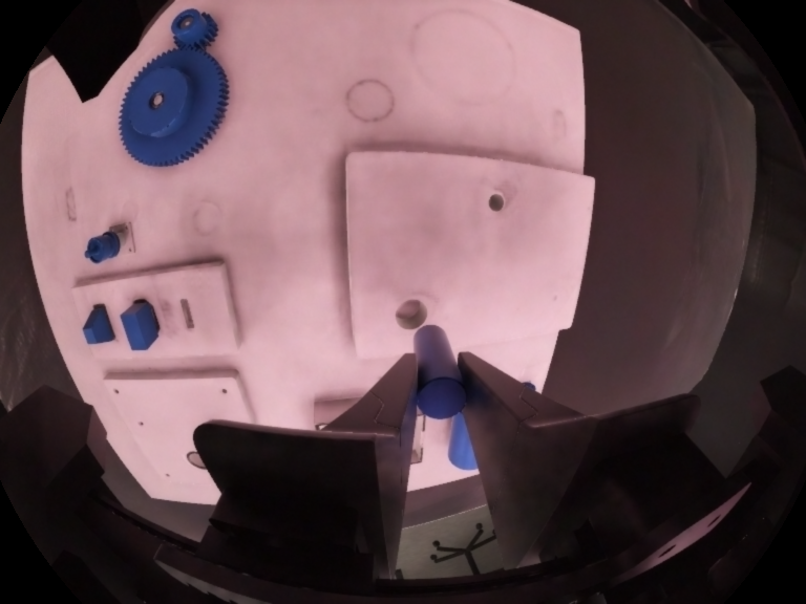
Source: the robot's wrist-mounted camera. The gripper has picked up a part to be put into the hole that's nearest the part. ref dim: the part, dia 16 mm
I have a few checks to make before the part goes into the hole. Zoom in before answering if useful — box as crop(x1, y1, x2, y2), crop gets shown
crop(380, 260, 570, 450)
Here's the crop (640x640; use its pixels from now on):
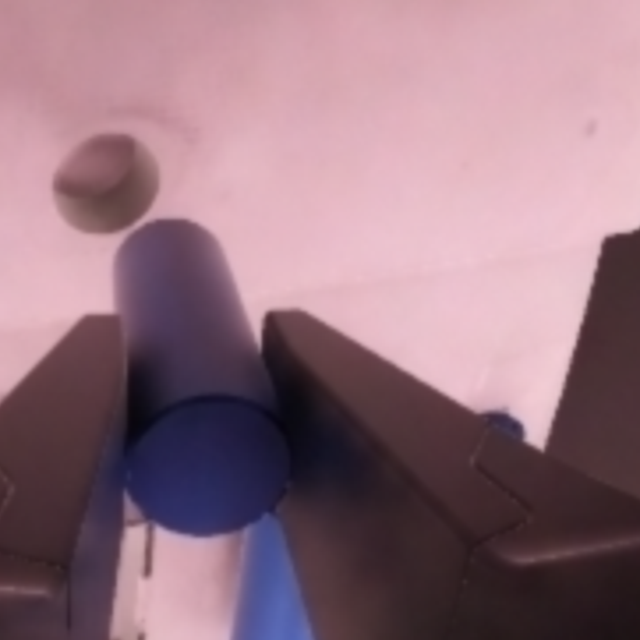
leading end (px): [170, 272]
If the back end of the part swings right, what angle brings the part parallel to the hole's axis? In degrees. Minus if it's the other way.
14
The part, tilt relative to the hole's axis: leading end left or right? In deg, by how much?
right, 14°
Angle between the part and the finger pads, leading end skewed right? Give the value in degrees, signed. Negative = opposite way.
0
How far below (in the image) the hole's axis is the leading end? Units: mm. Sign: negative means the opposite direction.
2.3
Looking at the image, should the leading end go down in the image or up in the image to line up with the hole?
up
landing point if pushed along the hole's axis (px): [121, 196]
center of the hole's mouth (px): [107, 185]
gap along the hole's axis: 24.2 mm
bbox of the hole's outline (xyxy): [53, 133, 160, 234]
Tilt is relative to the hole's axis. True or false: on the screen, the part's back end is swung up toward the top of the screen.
True
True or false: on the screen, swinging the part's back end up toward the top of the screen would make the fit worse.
True
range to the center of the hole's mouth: 15.9 cm
